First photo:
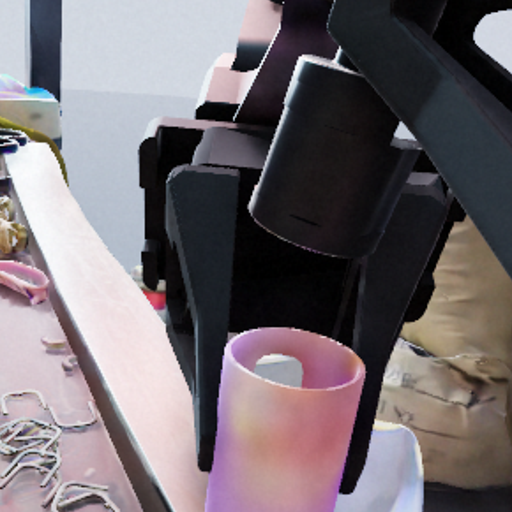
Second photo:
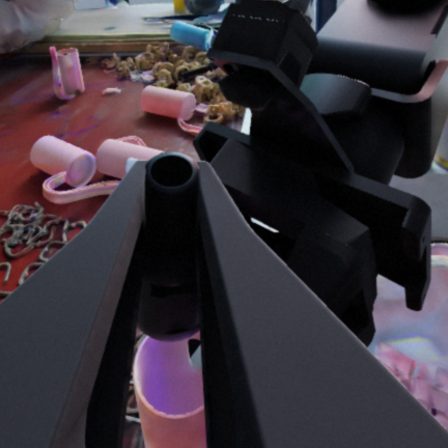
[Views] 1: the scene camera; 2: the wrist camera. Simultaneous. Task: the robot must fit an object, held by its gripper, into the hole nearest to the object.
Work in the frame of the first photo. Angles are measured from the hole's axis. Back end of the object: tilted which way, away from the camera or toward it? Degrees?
Toward the camera, 2.2°
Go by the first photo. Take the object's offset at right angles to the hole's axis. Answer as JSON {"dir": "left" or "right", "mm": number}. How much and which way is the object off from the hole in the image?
{"dir": "left", "mm": 1.3}
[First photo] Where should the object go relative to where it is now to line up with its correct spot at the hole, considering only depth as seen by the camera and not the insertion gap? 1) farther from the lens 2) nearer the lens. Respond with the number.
2
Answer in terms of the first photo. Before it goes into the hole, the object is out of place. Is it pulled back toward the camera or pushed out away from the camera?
Pushed out
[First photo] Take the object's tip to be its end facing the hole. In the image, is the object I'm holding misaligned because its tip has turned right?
No
